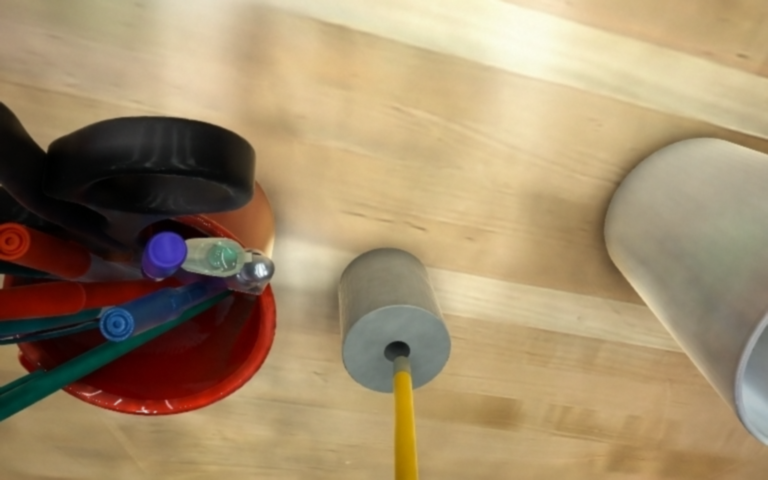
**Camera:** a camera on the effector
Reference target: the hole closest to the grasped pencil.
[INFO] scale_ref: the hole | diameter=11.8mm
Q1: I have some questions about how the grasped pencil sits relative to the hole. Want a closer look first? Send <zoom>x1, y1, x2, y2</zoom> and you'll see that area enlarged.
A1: <zoom>330, 320, 450, 440</zoom>
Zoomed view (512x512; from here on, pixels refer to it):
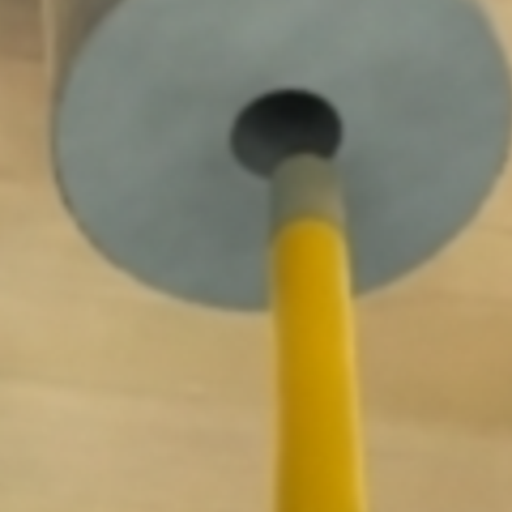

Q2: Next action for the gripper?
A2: Tilt the grasped pencil's rear end 4° right and 12° to the far side, pivoting on its leading end. Shift the grasped pencil 4 mm to the far side. Then guide it straight in.
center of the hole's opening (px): (286, 135)
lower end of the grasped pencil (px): (305, 176)
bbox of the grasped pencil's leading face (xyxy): [274, 149, 336, 204]
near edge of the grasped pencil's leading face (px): (300, 149)
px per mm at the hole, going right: 9.5
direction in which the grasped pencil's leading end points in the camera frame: [0.01, -0.27, 0.96]
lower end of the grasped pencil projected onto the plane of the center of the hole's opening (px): (290, 105)
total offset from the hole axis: 4 mm
